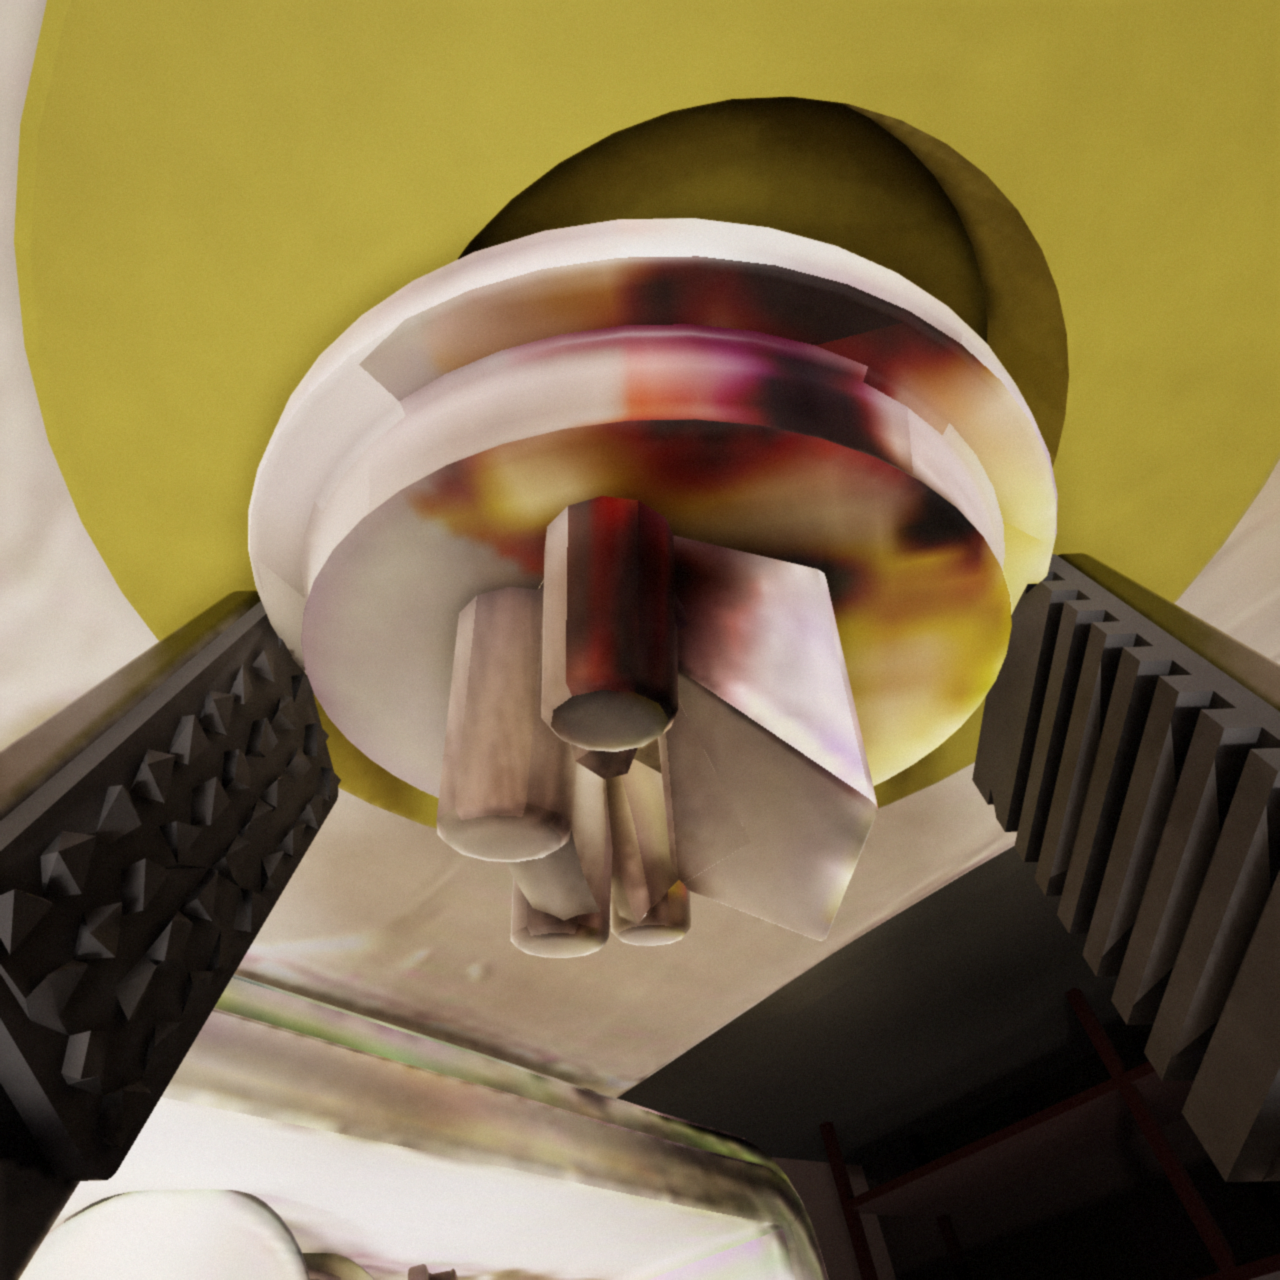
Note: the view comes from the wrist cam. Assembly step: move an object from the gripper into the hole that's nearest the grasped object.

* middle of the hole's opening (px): (734, 505)
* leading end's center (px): (651, 592)
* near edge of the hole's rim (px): (624, 128)
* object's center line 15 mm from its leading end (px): (657, 730)
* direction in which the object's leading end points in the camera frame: [-0.02, -0.79, 0.61]
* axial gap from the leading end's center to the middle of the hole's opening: 13.0 mm
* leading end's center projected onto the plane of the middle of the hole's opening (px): (634, 519)

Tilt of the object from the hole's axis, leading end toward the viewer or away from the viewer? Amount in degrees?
9.6° toward

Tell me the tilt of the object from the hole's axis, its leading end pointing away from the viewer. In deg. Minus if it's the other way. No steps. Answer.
-9.6

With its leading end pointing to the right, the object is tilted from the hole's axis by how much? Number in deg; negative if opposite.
+9.8

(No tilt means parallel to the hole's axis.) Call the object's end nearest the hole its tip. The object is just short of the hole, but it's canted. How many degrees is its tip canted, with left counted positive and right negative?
-9.8°

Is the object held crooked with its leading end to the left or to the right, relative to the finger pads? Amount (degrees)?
0.5° left
